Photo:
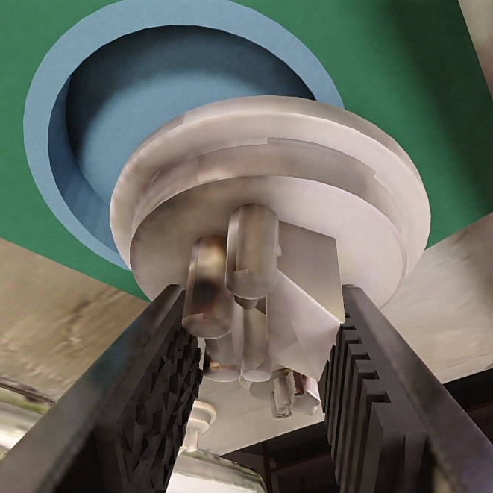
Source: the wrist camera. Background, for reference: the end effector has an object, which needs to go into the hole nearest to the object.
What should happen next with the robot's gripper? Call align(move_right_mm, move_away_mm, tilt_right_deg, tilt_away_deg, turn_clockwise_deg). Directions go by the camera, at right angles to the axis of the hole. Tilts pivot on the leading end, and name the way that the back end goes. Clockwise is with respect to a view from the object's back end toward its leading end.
align(-15.6, 0.4, 8, -5, 0)
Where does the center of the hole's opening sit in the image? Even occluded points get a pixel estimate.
(200, 187)
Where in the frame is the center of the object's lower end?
(267, 241)
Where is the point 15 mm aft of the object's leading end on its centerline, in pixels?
(266, 296)
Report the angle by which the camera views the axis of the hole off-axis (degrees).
34.8°
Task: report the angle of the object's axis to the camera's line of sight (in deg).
48.5°
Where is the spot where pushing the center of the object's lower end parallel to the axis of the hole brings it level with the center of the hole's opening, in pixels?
(257, 182)
